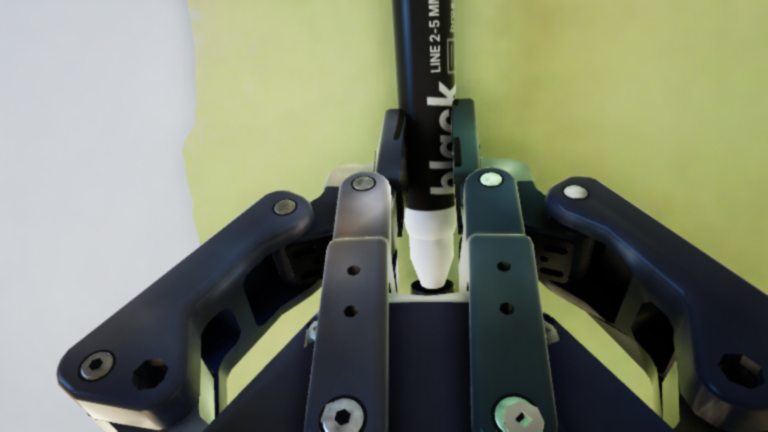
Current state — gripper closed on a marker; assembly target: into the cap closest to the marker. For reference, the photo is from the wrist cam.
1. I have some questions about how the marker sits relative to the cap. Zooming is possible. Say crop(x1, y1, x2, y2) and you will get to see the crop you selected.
crop(360, 170, 520, 330)
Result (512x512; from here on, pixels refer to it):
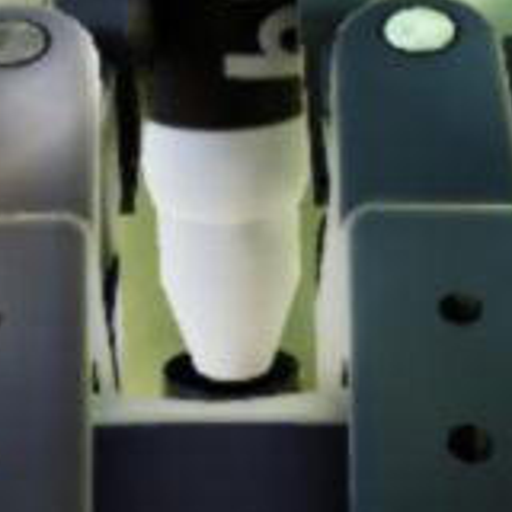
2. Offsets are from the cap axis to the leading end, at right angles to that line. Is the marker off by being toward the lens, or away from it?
Toward the lens, 1.6 mm.
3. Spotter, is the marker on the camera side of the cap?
Yes
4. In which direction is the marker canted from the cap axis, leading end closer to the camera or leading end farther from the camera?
Farther
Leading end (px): (233, 363)
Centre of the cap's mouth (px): (230, 370)
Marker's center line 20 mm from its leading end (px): (226, 186)
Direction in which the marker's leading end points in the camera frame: [0.06, 0.95, 0.30]
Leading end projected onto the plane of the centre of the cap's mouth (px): (233, 375)
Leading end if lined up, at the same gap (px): (230, 358)
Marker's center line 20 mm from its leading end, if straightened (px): (223, 181)
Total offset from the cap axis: 1.6 mm
